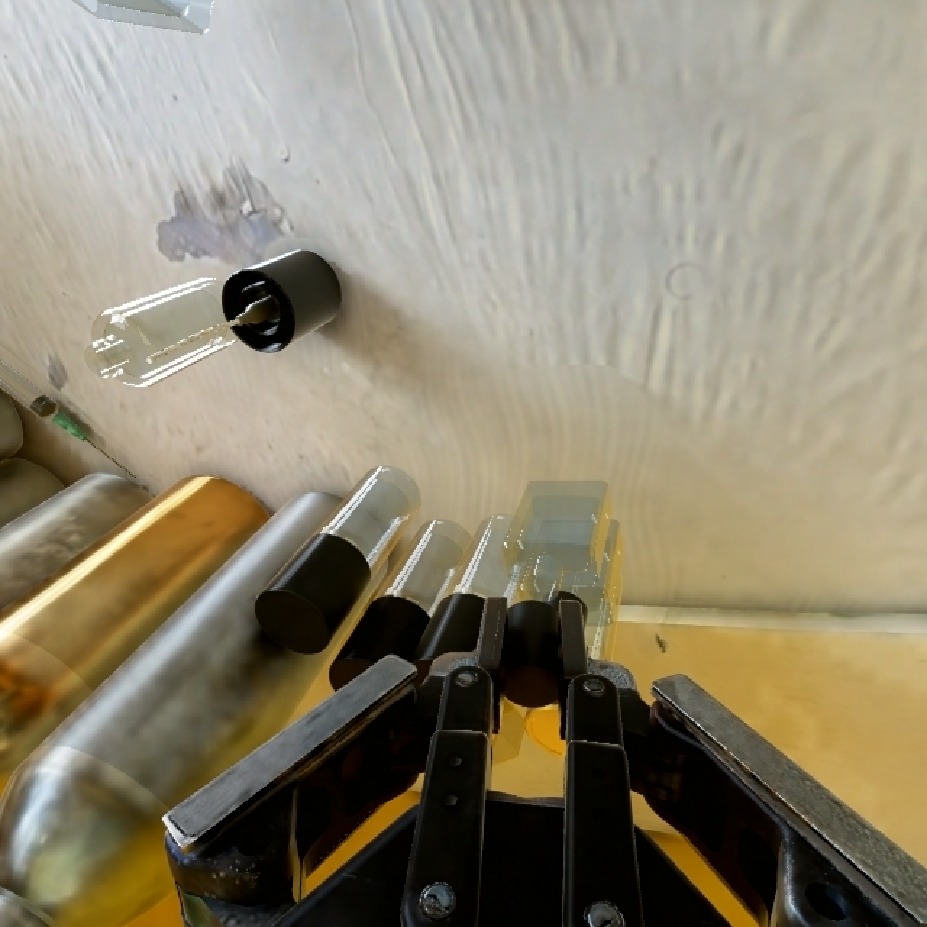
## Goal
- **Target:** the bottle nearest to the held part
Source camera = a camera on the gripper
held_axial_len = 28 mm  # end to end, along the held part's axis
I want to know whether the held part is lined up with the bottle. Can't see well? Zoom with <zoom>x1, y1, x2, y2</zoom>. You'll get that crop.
<zoom>450, 550, 620, 720</zoom>
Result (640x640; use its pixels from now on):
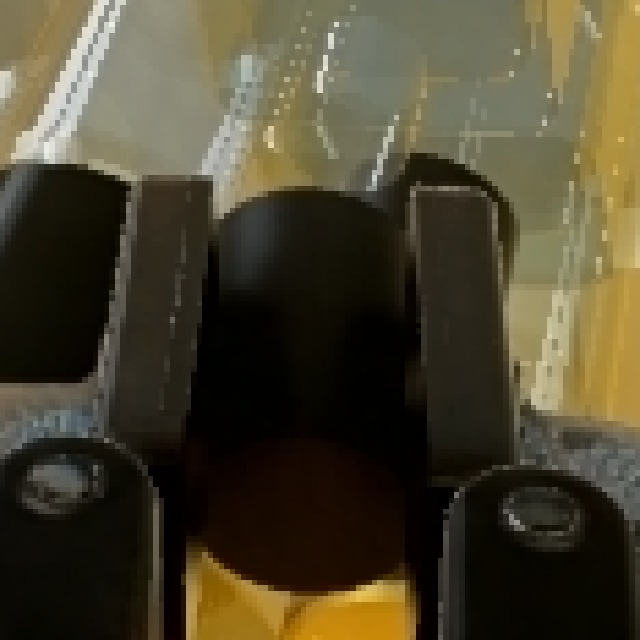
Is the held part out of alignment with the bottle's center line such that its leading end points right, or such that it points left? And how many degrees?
left, 11 degrees
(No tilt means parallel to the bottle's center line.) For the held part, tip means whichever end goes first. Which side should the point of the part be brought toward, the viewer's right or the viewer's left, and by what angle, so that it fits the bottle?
The viewer's right, 11°
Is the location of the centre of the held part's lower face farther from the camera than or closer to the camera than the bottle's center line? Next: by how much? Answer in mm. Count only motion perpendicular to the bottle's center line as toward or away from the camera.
0.0 mm
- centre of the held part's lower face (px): [309, 267]
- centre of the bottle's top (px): [344, 141]
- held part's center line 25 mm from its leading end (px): [304, 494]
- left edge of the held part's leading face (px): [204, 246]
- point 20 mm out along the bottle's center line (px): [298, 288]
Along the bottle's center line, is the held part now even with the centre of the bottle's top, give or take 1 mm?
no
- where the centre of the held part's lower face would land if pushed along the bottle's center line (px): [347, 142]
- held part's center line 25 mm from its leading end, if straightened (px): [243, 483]
